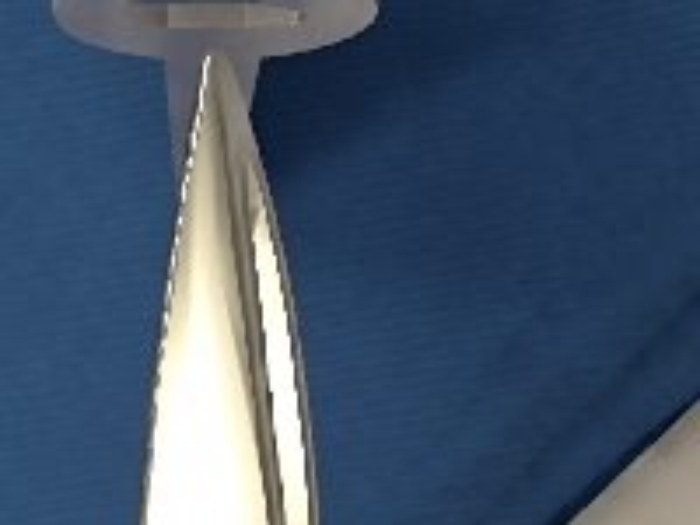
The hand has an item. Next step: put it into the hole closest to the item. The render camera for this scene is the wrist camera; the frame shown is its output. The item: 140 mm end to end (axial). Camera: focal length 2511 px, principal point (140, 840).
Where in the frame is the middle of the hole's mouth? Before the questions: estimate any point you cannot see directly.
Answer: (215, 15)
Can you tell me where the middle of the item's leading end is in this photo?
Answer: (216, 47)
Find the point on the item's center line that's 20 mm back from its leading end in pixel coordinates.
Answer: (222, 422)
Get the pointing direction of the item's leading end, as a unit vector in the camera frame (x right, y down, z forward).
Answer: [-0.02, -0.98, -0.18]
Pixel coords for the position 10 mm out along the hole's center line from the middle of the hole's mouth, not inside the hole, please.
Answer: (216, 201)
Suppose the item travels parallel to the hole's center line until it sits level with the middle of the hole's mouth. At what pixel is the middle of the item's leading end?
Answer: (216, 15)
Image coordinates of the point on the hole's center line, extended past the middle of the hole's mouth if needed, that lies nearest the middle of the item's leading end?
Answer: (215, 47)
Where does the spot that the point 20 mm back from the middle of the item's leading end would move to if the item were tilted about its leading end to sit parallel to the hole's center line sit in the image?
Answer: (218, 419)
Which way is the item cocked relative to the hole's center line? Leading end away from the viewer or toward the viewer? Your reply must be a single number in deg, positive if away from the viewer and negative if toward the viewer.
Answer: -8
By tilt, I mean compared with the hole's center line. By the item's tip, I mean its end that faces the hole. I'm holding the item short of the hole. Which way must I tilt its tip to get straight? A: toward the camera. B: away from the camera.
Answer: B
